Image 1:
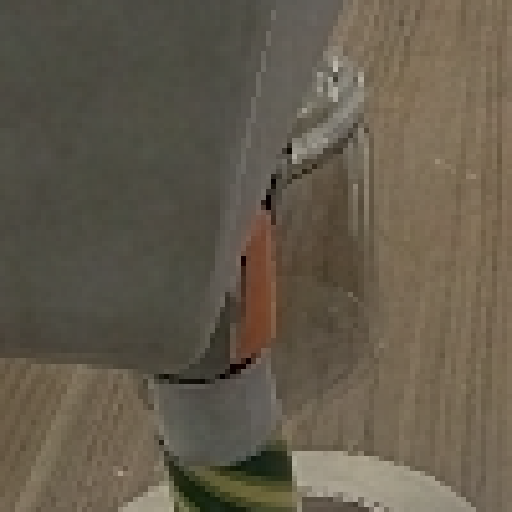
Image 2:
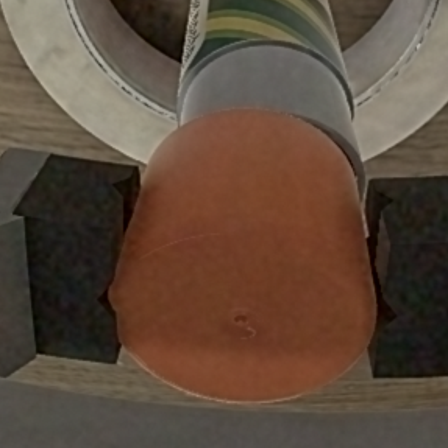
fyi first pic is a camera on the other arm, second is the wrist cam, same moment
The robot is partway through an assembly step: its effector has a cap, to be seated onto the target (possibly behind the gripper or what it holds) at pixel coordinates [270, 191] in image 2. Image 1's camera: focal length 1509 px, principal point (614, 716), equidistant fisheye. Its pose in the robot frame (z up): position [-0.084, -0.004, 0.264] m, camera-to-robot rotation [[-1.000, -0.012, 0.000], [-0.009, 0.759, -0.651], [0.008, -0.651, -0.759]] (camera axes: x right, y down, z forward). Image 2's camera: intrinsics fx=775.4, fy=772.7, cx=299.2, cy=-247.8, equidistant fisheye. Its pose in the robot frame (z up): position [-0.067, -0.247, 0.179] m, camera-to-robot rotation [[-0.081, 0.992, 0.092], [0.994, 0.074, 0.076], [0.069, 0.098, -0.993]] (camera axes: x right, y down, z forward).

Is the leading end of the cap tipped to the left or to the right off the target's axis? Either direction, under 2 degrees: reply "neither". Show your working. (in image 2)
Leading end at (249, 198)
20 mm back along its center line: (242, 298)
If it were straight, that would be at (252, 311)
The difference has a component of 9.1 px to the left
At about 9.88 px/mm, that's 9.1 / 9.88 = 0.9 mm
Its rear end leans asin(0.9 / 20) = 3° that way, so its leading end points to the right
Answer: right
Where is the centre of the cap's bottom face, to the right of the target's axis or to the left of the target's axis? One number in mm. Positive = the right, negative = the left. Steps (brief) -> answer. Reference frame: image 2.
Leading end at (249, 198), target at (270, 191)
Gap along the axis ≈ 2.5 mm
Pushed straight on, it lands at (249, 187)
Its miss has a component of 20.6 px to the left
Scale that way ≈ 7.94 px/mm
Offset = 20.6 / 7.94 = 2.6 mm
Answer: -2.6
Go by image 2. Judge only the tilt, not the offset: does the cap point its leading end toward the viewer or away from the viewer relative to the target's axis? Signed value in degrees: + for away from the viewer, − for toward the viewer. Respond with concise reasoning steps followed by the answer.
Leading end at (249, 198)
20 mm back along its center line: (242, 298)
If it were straight, that would be at (252, 311)
The difference has a component of 12.3 px toward the viewer
At about 6.23 px/mm, that's 12.3 / 6.23 = 2.0 mm
Its rear end leans asin(2.0 / 20) = 6° that way, so its leading end points away from the viewer
Answer: 6
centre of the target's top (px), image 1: (204, 350)
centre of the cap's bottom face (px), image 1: (208, 331)
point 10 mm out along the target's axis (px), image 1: (196, 307)
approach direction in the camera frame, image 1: [-0.01, 0.65, 0.76]
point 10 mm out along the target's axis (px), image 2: (273, 240)
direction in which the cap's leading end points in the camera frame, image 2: [-0.02, 0.00, 1.00]
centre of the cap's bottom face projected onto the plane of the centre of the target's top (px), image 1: (210, 342)
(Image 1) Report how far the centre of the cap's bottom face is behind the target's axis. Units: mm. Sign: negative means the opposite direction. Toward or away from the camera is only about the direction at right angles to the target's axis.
2.3
